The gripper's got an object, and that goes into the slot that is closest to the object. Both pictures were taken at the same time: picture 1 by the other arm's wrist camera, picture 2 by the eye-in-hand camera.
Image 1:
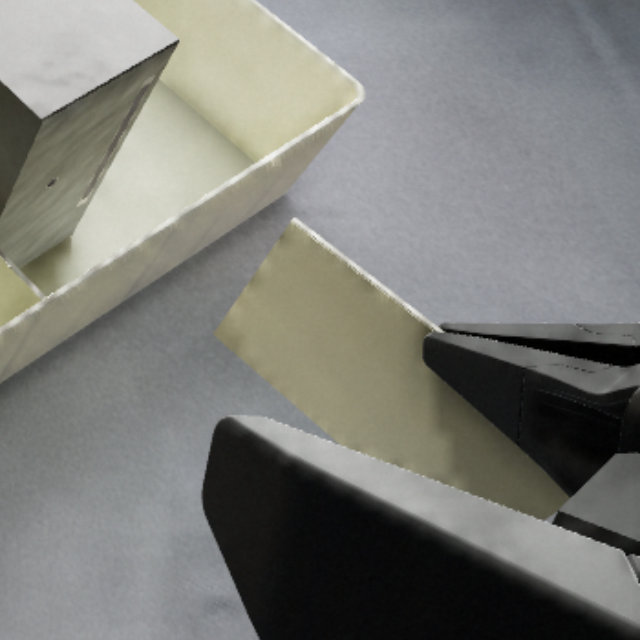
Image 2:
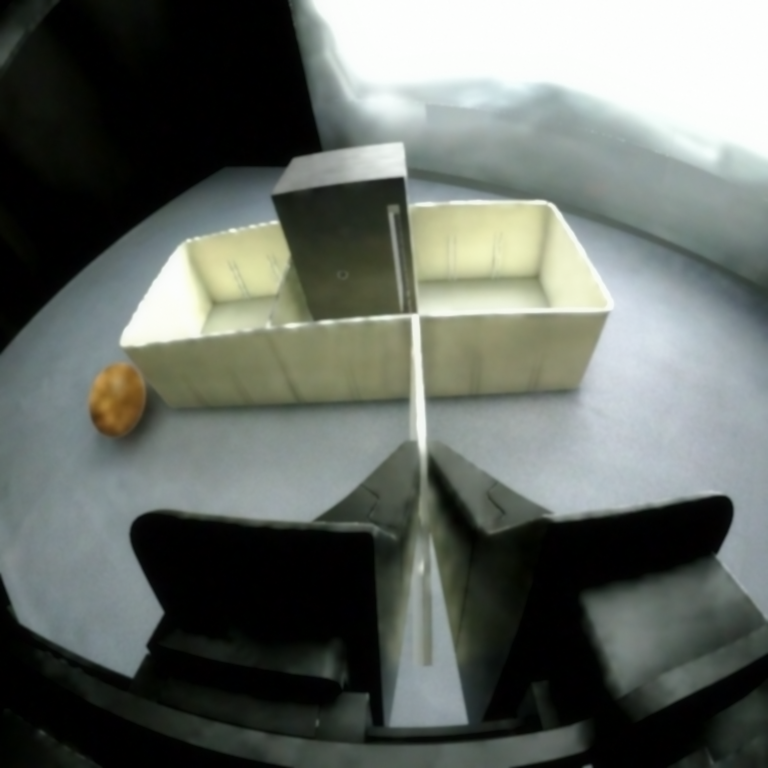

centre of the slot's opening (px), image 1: [113, 145]
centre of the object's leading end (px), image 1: [251, 279]
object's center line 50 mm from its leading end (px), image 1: [371, 377]
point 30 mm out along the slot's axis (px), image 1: [171, 199]
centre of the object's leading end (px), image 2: [413, 377]
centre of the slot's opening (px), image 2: [401, 269]
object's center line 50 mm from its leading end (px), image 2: [417, 482]
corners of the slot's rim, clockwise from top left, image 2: [388, 212], [398, 212], [410, 315], [402, 316]
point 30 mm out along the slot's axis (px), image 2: [401, 305]
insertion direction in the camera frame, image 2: [0.02, -0.80, 0.60]
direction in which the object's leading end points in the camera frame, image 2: [0.02, -0.75, 0.67]
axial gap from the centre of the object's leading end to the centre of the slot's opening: 68 mm
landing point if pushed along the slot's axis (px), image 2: [409, 278]
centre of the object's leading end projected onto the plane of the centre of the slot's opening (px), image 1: [114, 152]
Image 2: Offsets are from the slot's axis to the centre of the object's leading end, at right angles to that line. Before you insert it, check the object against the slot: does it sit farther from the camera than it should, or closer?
Farther
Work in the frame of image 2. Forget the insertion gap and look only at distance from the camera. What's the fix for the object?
Move it toward the camera.
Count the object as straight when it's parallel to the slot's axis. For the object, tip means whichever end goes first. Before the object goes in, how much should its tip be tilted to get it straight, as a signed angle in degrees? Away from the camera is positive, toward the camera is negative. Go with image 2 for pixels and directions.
-4.7°
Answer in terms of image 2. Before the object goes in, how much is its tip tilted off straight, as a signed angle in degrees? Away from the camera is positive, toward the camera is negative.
+4.7°
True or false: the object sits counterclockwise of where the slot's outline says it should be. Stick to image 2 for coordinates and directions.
False.
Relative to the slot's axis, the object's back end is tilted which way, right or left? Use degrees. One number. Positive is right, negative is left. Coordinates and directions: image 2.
0.3
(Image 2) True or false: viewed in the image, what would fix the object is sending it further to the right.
False
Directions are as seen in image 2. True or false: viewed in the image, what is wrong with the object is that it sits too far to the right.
True
